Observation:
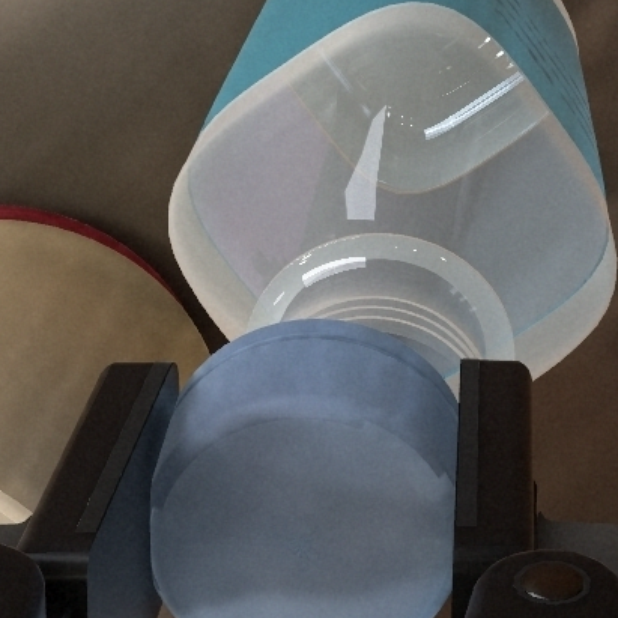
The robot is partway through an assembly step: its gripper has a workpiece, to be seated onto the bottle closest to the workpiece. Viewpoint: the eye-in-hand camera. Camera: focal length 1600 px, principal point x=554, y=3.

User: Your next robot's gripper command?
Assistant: Move the workpiece 5 mm right and 3 mm farther from the camera. Then guide it straight on.
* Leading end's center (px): x=318, y=451
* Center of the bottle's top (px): x=369, y=433
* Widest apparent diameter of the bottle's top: 247 px
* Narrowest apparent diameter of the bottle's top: 216 px
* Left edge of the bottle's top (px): x=246, y=416
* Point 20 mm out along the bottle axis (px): x=355, y=542
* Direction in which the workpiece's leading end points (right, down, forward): [-0.05, -0.29, 0.96]
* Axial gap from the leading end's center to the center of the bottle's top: 9 mm
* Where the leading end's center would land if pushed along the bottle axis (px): x=327, y=403
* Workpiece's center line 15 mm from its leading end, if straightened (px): x=302, y=538
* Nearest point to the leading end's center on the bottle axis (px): x=363, y=481
